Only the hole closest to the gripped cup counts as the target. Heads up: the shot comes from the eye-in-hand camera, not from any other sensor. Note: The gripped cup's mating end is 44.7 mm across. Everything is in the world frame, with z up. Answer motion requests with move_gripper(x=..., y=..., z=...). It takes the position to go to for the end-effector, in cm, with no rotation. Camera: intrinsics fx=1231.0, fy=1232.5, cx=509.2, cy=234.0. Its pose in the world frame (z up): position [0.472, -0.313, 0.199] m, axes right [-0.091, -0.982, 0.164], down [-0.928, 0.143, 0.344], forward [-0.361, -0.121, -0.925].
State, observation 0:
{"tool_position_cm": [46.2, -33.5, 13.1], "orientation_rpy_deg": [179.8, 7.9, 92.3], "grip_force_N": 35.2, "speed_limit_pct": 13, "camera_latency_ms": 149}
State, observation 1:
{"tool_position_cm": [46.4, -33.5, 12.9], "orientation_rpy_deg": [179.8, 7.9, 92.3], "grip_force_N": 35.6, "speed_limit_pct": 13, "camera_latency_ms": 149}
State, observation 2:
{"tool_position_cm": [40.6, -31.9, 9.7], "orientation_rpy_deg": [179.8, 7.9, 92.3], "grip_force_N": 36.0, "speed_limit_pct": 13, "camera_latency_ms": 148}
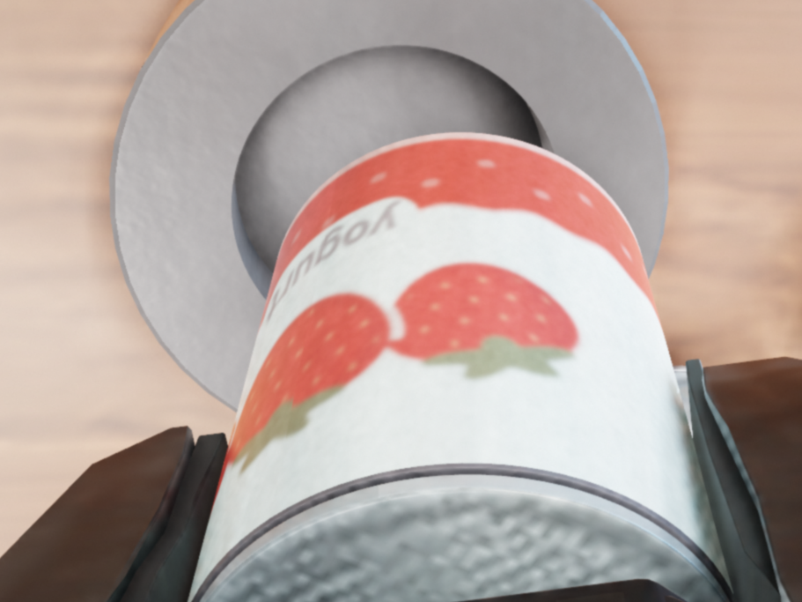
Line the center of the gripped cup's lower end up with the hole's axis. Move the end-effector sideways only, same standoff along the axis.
move_gripper(x=40.7, y=-31.4, z=9.7)
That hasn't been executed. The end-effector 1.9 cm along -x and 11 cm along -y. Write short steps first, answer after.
Now at [40.6, -31.9, 9.7]
Move by [-1.9, -11.0, 0.0]
x: 40.6 - 1.9 = 38.7
y: -31.9 - 11.0 = -42.9
z: 9.7 + 0.0 = 9.7
Final answer: move_gripper(x=38.7, y=-42.9, z=9.7)
